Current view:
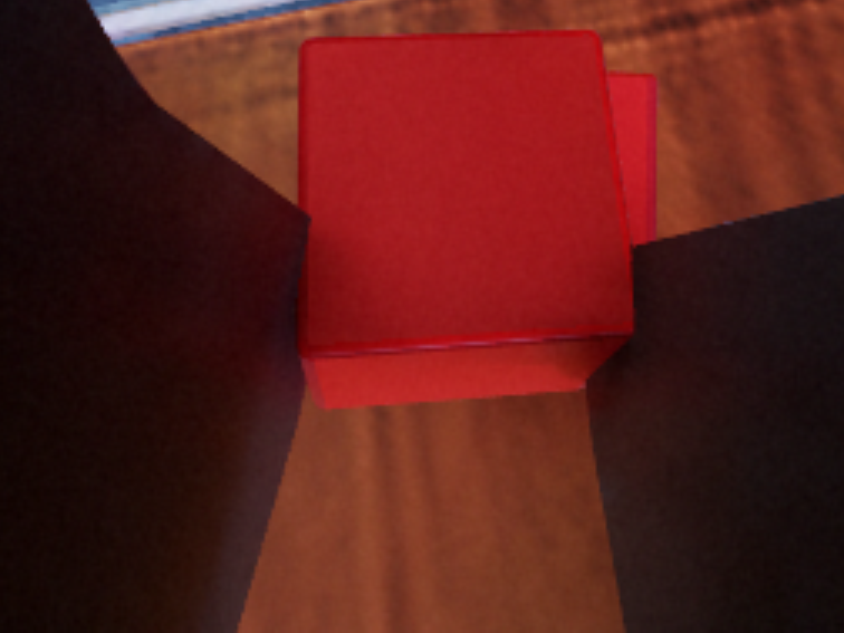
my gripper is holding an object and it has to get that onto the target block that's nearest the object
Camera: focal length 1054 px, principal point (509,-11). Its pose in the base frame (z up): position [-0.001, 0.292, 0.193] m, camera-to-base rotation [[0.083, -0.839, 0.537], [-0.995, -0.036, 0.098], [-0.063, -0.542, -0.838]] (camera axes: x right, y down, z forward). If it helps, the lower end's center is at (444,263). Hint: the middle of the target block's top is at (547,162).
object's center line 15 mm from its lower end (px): (452,223)
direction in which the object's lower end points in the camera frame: [-0.11, 0.49, 0.86]
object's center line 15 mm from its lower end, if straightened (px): (428,215)
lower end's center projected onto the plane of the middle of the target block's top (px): (457,299)
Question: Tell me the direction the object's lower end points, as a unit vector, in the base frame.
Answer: [0.04, 0.17, -0.98]
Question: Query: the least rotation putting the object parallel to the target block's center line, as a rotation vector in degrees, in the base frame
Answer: [-10, 2, 0]
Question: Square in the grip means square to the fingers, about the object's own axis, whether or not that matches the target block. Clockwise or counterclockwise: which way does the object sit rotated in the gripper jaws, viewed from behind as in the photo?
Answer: Counterclockwise
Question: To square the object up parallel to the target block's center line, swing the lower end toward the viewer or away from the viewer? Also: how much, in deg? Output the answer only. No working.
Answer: toward, 5°
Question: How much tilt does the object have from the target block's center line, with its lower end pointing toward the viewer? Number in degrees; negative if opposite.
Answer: -5
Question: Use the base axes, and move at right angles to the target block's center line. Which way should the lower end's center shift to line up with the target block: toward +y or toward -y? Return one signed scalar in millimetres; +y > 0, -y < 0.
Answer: -10.1
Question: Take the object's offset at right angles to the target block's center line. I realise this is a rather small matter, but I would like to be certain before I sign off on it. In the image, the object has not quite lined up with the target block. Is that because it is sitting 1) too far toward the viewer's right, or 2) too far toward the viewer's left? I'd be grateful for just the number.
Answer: 2
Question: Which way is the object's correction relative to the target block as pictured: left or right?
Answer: Right
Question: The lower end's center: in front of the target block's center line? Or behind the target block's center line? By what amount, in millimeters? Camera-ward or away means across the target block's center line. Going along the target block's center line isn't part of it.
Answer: in front, 15.8 mm
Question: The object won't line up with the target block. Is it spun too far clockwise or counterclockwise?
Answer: It's spun 10° too far counterclockwise.
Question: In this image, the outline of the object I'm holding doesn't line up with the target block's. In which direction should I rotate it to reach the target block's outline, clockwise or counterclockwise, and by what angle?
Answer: Clockwise, 10°.
